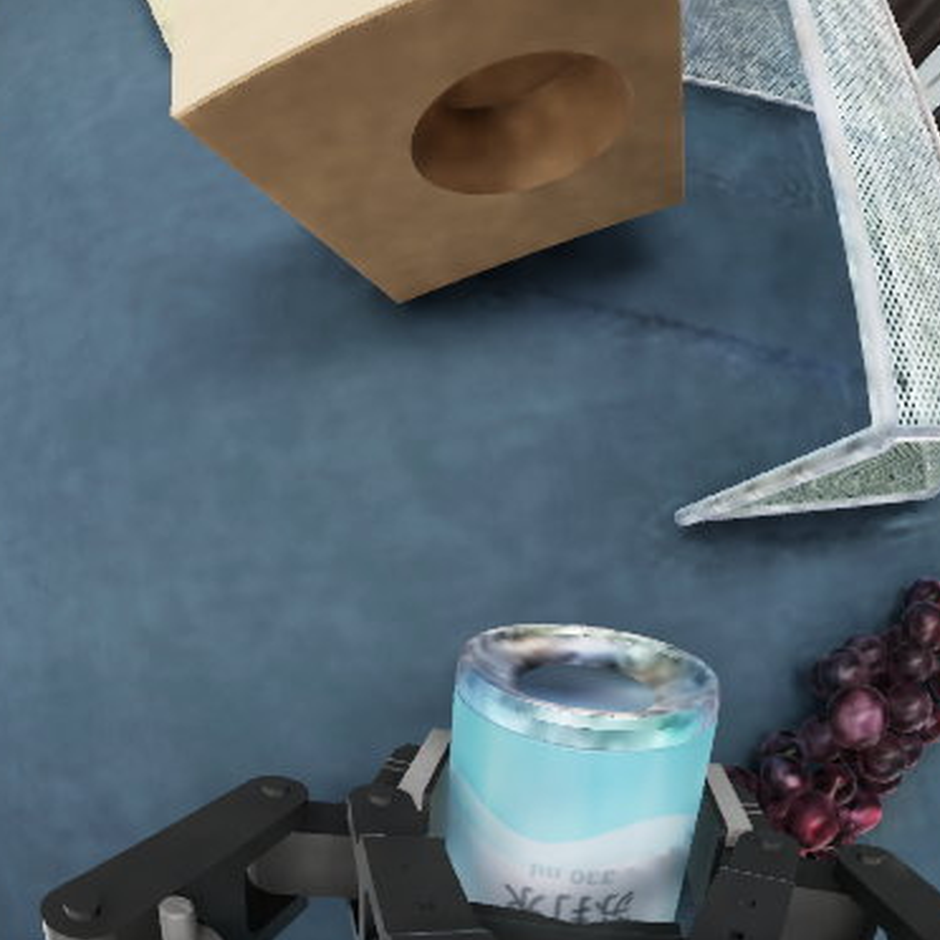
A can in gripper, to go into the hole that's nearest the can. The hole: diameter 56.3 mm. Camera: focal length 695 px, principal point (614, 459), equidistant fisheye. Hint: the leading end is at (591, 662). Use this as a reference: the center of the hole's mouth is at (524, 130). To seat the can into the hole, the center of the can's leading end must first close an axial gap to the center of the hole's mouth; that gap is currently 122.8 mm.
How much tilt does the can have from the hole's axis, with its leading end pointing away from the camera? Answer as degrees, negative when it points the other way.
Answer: -12
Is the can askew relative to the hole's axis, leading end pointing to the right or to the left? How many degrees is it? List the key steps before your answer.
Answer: Leading end at (591, 662)
50 mm back along its center line: (565, 856)
If it were straight, that would be at (662, 868)
The difference has a component of 93.2 px to the left
At about 4.4 px/mm, that's 93.2 / 4.4 = 21.2 mm
Its back end leans asin(21.2 / 50) = 25° that way, so its leading end points to the right
Final answer: Right, 25°
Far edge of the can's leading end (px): (597, 626)
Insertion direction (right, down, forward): [-0.31, -0.94, 0.13]
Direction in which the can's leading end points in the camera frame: [0.13, -0.99, -0.05]
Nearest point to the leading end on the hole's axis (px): (690, 631)
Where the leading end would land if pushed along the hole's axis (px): (441, 159)
